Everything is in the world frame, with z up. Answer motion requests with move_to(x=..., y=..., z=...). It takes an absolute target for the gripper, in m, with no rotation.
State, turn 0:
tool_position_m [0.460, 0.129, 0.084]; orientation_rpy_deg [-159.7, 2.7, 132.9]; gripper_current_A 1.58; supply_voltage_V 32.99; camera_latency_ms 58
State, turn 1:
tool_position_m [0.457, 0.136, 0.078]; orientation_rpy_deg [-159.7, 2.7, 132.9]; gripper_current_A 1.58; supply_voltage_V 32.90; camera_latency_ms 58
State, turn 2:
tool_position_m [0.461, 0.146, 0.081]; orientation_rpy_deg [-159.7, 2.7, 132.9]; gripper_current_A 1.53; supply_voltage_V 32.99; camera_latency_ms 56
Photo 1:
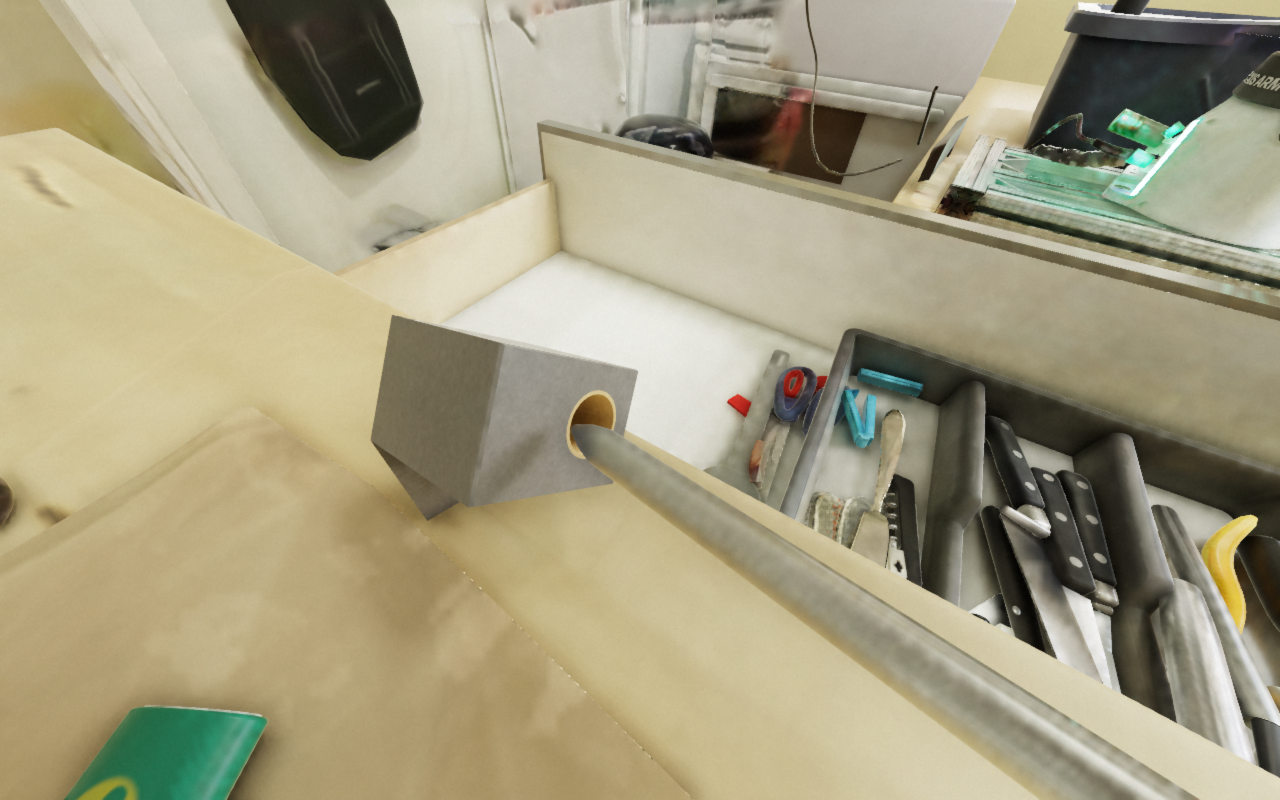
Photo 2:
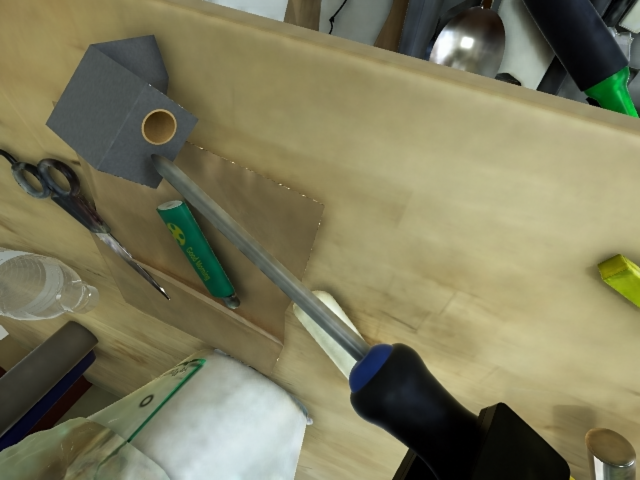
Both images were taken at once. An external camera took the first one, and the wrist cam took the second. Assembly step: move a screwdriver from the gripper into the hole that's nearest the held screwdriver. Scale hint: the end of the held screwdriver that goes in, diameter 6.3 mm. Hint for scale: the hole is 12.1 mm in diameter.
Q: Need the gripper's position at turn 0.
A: [0.460, 0.129, 0.084]
